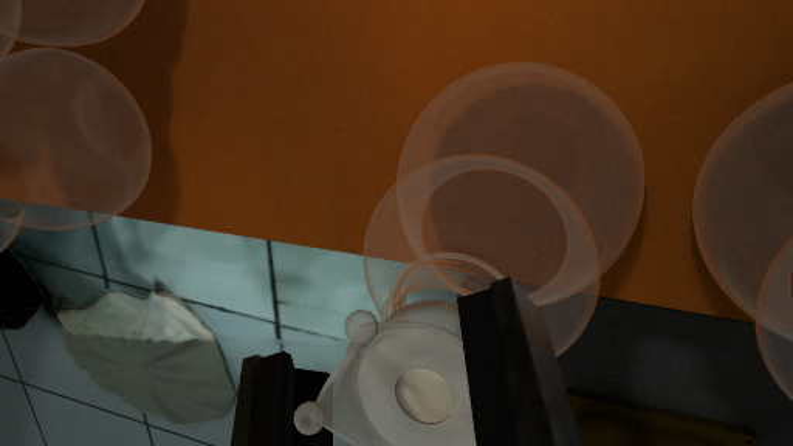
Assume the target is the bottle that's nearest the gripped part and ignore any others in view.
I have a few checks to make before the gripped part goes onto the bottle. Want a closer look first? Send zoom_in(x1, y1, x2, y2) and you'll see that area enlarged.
zoom_in(280, 136, 590, 446)
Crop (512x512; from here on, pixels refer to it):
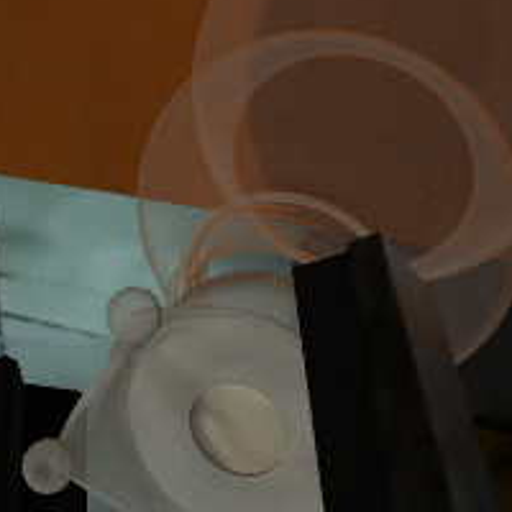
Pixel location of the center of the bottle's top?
(267, 338)
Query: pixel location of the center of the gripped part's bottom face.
(266, 385)
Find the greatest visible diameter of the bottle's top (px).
223 px
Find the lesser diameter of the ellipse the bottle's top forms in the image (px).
168 px
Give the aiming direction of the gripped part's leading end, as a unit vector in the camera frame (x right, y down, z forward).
[0.34, -0.20, 0.92]
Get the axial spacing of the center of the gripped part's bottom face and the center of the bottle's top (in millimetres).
8 mm
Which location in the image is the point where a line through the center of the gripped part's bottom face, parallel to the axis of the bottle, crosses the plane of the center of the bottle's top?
(280, 354)
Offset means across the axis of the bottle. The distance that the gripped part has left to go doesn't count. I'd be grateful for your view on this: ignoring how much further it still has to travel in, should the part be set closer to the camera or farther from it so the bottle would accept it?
closer
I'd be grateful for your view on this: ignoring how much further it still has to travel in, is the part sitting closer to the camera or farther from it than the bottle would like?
farther
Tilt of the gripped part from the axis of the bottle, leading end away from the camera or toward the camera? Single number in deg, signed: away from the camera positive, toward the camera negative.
+13.9
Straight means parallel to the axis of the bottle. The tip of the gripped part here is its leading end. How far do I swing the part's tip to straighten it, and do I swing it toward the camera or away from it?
13.9°, toward the camera
